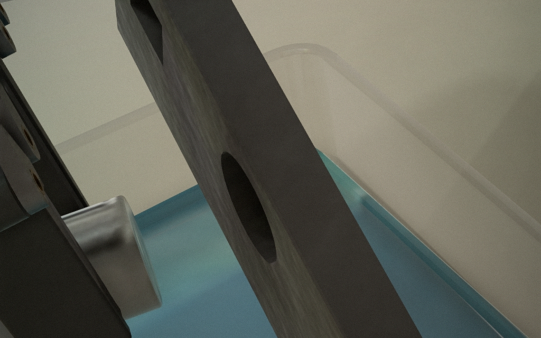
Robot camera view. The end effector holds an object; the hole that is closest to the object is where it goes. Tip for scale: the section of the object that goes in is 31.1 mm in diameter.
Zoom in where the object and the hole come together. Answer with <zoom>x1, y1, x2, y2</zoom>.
<zoom>80, 48, 370, 338</zoom>
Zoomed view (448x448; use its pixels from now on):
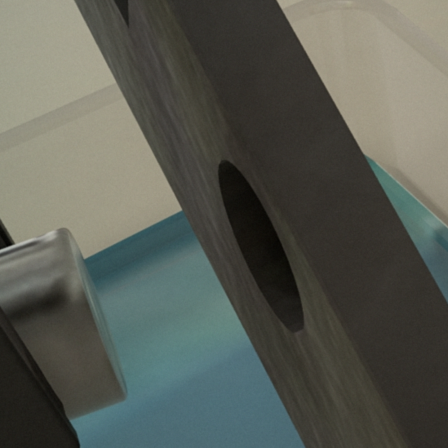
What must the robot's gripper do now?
Tilt the object's back end 4 degrees toward the bottom of the picture and 10 degrees to the near side, pivoting on its leading end. Shift the object 1.0 mm toward the bottom of the picture and 2.1 mm to the near side. Then guide it straight in.
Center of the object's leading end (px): (98, 312)
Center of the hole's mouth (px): (260, 247)
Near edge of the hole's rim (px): (279, 238)
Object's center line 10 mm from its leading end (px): (42, 332)
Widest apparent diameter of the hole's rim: 190 px
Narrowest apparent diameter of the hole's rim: 40 px
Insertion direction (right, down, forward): [0.89, -0.39, 0.24]
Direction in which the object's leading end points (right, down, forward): [0.94, -0.33, 0.06]
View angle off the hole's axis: 78 degrees
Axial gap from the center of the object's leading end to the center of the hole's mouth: 29.6 mm
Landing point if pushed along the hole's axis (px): (255, 242)
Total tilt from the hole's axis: 11 degrees
